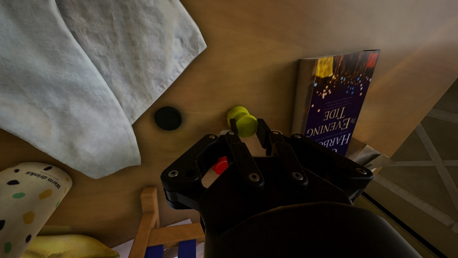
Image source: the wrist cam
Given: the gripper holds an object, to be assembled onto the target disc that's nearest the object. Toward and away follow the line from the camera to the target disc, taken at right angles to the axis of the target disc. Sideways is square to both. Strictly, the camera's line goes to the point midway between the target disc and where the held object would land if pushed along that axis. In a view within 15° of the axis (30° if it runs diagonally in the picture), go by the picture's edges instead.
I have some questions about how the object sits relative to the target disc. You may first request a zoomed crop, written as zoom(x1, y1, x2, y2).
zoom(200, 80, 300, 180)
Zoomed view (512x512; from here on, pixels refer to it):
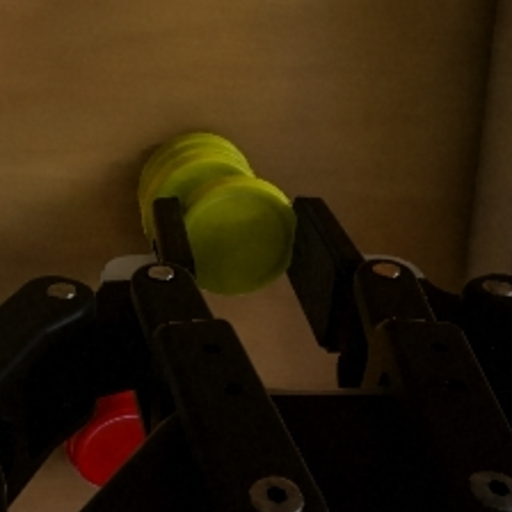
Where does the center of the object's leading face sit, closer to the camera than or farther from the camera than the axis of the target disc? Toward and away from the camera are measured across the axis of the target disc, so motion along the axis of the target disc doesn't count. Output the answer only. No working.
Farther
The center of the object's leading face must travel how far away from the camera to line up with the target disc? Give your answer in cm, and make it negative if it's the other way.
-0.5
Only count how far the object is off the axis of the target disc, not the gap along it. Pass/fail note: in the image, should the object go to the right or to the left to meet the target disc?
To the left
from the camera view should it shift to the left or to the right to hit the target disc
to the left
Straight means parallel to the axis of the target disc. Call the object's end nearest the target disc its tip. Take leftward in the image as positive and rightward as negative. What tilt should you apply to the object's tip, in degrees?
9°
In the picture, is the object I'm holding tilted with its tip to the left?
No
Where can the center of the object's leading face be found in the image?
[233, 232]
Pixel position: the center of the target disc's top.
[205, 217]
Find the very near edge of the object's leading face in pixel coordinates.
[200, 184]
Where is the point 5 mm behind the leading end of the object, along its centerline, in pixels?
[236, 241]
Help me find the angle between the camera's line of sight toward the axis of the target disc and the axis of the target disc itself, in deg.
30
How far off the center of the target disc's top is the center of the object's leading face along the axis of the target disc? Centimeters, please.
0.6 cm
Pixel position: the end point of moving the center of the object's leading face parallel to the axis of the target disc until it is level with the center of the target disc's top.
[225, 222]
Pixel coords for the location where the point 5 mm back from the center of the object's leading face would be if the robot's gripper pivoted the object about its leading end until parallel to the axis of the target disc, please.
[239, 241]
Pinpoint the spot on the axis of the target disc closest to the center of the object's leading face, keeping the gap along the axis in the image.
[212, 227]
